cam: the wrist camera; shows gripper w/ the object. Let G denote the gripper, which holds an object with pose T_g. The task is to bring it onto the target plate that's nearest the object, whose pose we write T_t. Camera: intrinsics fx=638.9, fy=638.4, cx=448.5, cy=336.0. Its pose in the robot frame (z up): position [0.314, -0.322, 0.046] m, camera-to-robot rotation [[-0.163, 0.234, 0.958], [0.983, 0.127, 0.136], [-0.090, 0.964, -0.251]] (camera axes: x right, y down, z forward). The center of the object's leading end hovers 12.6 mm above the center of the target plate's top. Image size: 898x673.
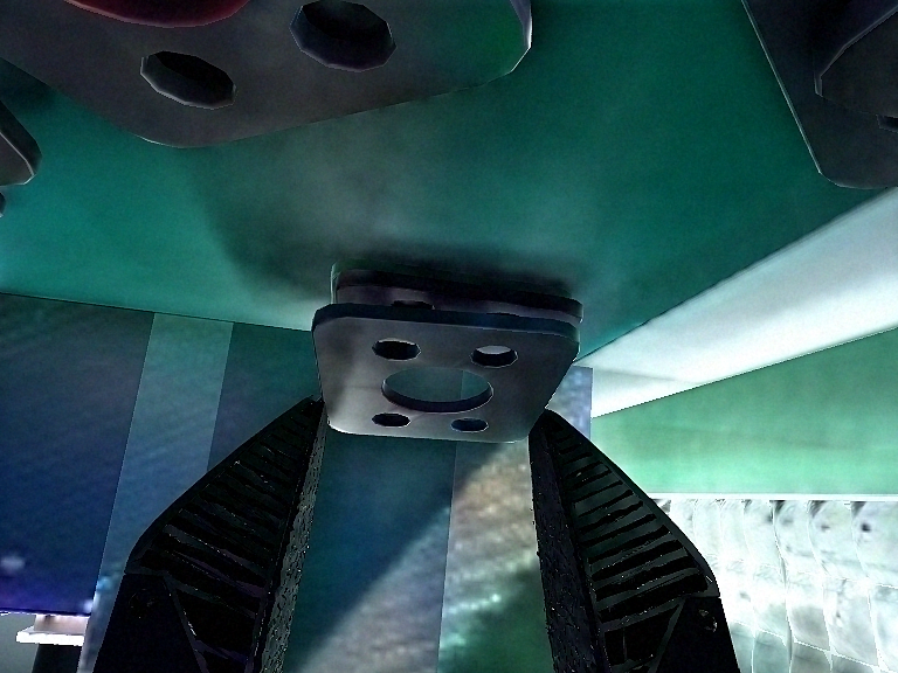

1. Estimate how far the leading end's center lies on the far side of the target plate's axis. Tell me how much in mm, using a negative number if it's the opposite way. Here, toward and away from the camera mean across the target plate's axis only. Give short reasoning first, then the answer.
Leading end at (437, 380), target plate at (444, 333)
Gap along the axis ≈ 12.6 mm
Pushed straight on, it lands at (442, 325)
Its miss has a component of 7.9 px closer to the camera
Scale that way ≈ 1.11 px/mm
Offset = 7.9 / 1.11 = 7.1 mm
Final answer: -7.1

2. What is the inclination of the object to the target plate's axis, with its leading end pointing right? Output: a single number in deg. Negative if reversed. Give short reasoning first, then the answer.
Leading end at (437, 380)
10 mm back along its center line: (435, 422)
If it were straight, that would be at (433, 424)
The difference has a component of 2.3 px right
At about 4.6 px/mm, that's 2.3 / 4.6 = 0.5 mm
Its back end leans asin(0.5 / 10) = 3° that way, so its leading end points left
Final answer: -3

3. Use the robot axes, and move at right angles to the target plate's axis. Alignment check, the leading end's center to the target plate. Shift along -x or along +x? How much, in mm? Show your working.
Move right ≈ 0.6 mm, along [-0.13, 0.99, 0.00]
Move farther from the camera ≈ 7.1 mm, along [0.99, 0.13, 0.00]
x: 0.6 × -0.13 + 7.1 × 0.99 = 7.0 mm
Final answer: +x, 7.0 mm

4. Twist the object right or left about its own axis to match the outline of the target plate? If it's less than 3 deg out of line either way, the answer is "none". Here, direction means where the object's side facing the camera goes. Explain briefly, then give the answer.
Across its leading end, its midline runs from (320, 371) to (551, 388)
Matched to the target plate, that would run from (320, 368) to (548, 391)
So it's rolled about 4° left
Final answer: right

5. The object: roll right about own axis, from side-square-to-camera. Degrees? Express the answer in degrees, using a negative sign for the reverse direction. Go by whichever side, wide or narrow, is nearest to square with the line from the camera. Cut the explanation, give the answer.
4

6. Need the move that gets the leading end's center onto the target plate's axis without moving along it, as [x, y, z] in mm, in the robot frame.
[7.0, 1.5, 0.0]

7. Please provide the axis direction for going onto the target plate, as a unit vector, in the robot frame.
[0.00, 0.00, -1.00]

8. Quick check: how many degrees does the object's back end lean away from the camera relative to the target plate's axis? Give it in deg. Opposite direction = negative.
-15

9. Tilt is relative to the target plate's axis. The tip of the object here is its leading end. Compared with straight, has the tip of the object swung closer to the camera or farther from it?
farther

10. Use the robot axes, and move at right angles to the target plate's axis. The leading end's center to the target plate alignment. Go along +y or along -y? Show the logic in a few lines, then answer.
Move right ≈ 0.6 mm, along [-0.13, 0.99, 0.00]
Move farther from the camera ≈ 7.1 mm, along [0.99, 0.13, 0.00]
y: 0.6 × 0.99 + 7.1 × 0.13 = 1.5 mm
Final answer: +y
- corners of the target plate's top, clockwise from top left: (333, 278), (596, 315), (517, 369), (335, 347)
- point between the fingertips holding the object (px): (431, 399)
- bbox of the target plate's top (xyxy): [333, 278, 596, 369]
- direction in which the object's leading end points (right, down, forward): [0.03, -0.87, 0.50]
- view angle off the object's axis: 64 deg
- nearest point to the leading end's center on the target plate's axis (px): (439, 385)
